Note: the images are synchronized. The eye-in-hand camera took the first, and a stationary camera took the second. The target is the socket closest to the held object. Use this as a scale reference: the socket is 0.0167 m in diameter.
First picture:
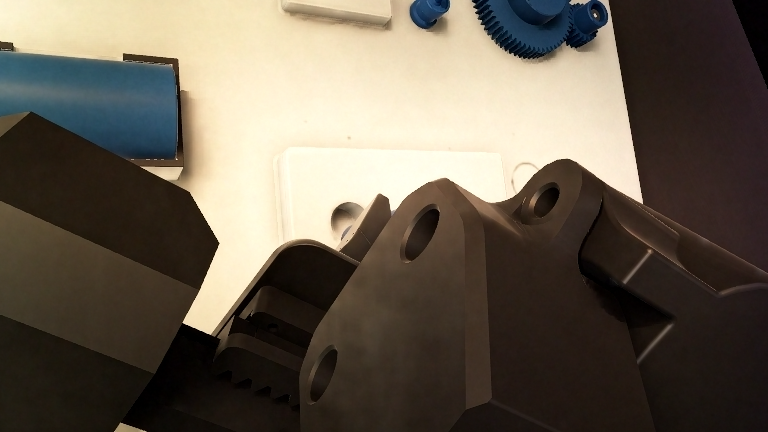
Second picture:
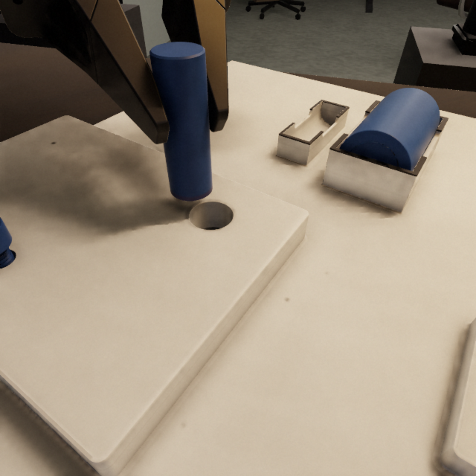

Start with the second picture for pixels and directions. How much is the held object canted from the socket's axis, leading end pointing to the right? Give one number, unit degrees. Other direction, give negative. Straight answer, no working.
1
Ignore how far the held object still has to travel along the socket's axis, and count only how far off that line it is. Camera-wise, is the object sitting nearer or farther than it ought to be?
farther
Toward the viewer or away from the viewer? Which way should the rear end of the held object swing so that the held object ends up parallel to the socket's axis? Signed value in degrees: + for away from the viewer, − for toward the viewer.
-1
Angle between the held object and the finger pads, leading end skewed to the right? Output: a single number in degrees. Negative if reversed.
0
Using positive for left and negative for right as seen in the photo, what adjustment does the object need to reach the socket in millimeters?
-6.8 mm
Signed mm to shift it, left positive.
-6.8 mm
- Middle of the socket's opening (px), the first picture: [350, 222]
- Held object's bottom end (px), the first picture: [359, 244]
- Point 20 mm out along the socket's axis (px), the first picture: [372, 214]
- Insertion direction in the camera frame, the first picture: [-0.44, 0.17, 0.88]
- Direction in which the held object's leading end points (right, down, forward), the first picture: [-0.44, 0.15, 0.88]
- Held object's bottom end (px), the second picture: [191, 189]
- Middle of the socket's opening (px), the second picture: [211, 214]
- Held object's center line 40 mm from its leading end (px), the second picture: [180, 81]
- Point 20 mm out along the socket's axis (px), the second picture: [209, 170]
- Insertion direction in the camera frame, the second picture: [-0.02, 0.73, 0.69]
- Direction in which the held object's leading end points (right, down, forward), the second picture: [0.00, 0.73, 0.68]
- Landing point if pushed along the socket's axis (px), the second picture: [193, 205]
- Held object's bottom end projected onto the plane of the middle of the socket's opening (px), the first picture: [351, 246]
